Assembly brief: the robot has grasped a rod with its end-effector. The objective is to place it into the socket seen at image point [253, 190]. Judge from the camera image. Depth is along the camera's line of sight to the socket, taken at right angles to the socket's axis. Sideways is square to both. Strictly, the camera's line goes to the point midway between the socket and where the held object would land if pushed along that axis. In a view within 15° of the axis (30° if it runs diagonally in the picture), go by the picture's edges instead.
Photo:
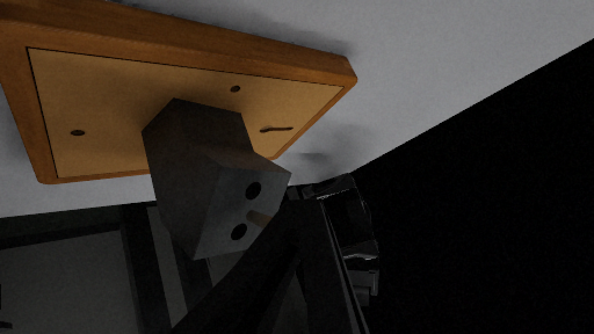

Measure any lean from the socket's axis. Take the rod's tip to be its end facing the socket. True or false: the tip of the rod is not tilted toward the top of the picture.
True
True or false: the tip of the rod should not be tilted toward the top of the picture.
False
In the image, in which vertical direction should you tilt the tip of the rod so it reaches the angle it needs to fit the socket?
Up
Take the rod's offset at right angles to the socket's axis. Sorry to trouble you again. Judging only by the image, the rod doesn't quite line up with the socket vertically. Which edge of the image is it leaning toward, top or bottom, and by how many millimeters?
Bottom, 9 mm
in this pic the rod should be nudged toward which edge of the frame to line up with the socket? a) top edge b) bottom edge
a
